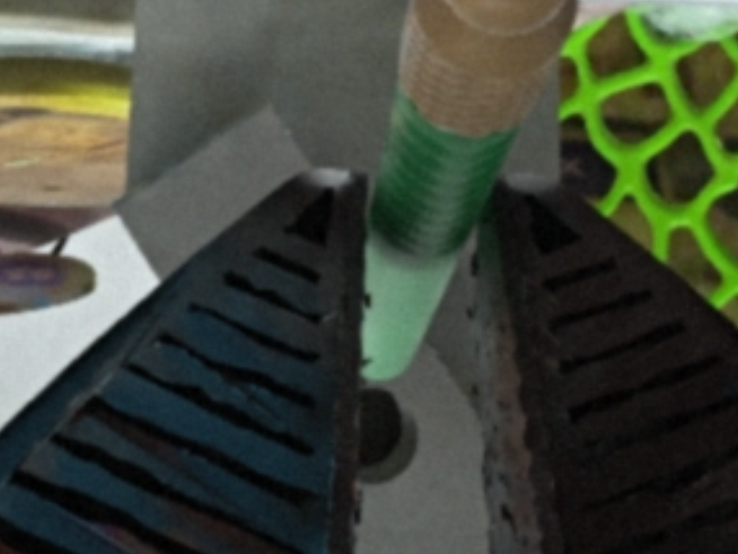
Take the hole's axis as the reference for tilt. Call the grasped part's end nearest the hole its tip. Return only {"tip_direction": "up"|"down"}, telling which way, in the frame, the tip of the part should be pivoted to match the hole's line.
{"tip_direction": "up"}
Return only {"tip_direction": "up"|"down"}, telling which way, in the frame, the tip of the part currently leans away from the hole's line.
{"tip_direction": "down"}
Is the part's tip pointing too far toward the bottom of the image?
Yes
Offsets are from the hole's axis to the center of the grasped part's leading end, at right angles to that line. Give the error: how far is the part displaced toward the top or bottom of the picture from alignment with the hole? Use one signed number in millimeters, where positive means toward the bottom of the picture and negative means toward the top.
-8.0 mm
